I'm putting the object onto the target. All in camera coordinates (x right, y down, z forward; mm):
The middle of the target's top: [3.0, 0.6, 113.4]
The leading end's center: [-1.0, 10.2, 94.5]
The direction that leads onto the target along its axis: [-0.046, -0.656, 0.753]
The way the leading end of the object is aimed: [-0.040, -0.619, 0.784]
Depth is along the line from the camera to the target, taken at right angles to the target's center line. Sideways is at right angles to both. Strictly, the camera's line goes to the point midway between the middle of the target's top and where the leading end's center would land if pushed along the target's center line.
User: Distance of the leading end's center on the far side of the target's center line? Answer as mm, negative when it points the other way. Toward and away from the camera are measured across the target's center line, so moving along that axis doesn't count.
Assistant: -5.6
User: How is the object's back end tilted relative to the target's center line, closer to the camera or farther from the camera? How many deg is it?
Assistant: closer, 3°
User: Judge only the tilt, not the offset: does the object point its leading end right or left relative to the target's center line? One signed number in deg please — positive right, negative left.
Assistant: 0
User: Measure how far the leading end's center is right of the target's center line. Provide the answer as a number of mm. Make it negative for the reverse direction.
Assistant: -4.6
